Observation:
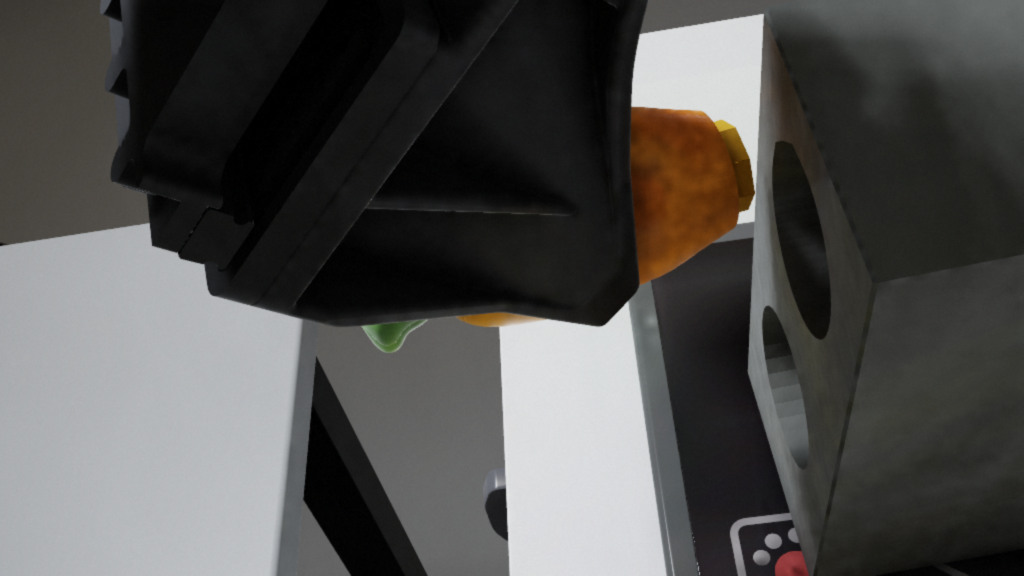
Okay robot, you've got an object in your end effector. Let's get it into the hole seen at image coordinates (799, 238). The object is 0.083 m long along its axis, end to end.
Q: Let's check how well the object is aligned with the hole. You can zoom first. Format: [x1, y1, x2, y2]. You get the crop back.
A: [544, 0, 1024, 480]
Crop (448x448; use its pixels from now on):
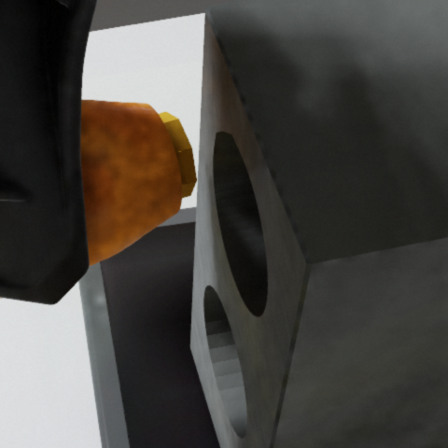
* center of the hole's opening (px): (238, 222)
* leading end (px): (179, 153)
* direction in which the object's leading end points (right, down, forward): [0.96, -0.27, 0.09]
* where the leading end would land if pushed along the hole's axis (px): (211, 146)
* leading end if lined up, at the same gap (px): (203, 229)
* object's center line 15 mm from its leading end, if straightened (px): (110, 167)

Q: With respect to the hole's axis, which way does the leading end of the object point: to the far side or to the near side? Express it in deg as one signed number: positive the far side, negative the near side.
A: 8

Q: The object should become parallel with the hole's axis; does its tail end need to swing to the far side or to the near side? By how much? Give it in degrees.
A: far side, 8°

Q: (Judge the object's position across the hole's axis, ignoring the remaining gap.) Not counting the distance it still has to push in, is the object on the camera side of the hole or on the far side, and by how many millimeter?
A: On the far side, 11.8 mm.

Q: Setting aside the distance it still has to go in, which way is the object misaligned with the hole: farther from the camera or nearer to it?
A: Farther
